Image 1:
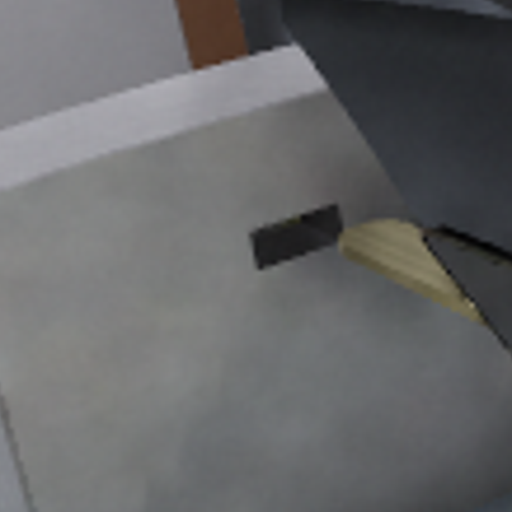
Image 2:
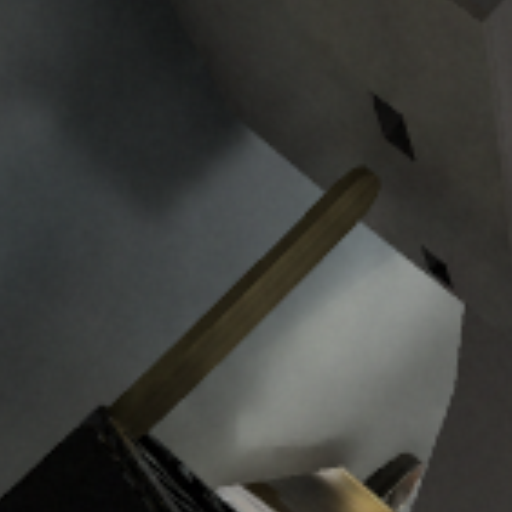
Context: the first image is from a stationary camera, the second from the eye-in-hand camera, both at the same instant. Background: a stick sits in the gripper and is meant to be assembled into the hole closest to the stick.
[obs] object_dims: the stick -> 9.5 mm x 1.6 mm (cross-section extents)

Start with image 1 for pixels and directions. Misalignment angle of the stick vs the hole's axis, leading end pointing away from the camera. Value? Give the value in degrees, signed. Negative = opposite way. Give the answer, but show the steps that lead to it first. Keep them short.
Leading end at x=357, y=231
10 mm back along its center line: x=407, y=253
If it were straight, that would be at x=406, y=252
The difference has a component of 0.7 px further from the camera
At about 6.78 px/mm, that's 0.7 / 6.78 = 0.1 mm
Its back end leans asin(0.1 / 10) = 1° that way, so its leading end points nearer to the camera
Answer: -1
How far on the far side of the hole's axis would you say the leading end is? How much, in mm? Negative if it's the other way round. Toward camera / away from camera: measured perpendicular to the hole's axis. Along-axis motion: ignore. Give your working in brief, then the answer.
Image 1: leading end at x=357, y=231, hole at x=298, y=236
Image 2: leading end at x=374, y=175, hole at x=393, y=127
Let g be the gap along the axis, d the offset away from image 1's camera, and s the offset downward in image 1
s ≈ -3.4 mm
In image 1 it looks 6.3 mm out along the axis: 0.57 g + 0.82 d + 0.02 s = 6.3
In image 2 it looks 5.6 mm out along the axis: 0.97 g + 0.23 d - 0.05 s = 5.6
Solving: g = 4.5 mm, d = 4.6 mm
Answer: 4.6
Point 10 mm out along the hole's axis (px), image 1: x=344, y=256
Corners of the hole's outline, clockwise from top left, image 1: x=249, y=232, x=338, y=202, x=344, y=240, x=256, y=271
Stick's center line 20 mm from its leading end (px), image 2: x=254, y=297
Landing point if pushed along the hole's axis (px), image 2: x=399, y=148
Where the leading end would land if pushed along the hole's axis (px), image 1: x=336, y=223
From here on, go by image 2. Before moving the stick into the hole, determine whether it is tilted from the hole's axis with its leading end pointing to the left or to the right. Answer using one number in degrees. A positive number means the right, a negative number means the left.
0
